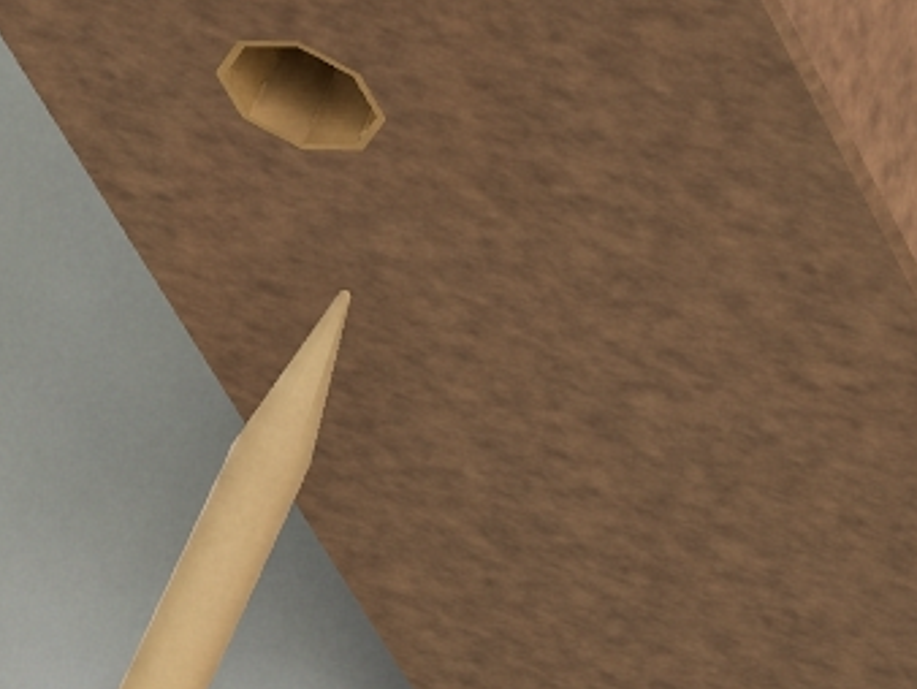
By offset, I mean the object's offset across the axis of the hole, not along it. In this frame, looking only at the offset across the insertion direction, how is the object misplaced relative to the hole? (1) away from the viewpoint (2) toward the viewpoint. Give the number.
1
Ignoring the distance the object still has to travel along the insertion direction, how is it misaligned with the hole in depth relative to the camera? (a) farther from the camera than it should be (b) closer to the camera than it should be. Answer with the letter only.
a
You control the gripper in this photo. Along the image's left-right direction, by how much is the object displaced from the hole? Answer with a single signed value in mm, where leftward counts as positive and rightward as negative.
-6.6 mm
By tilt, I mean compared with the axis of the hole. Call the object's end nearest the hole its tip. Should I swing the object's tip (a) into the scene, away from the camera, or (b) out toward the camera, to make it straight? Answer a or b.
b
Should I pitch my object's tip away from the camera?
No.
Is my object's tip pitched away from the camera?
Yes.
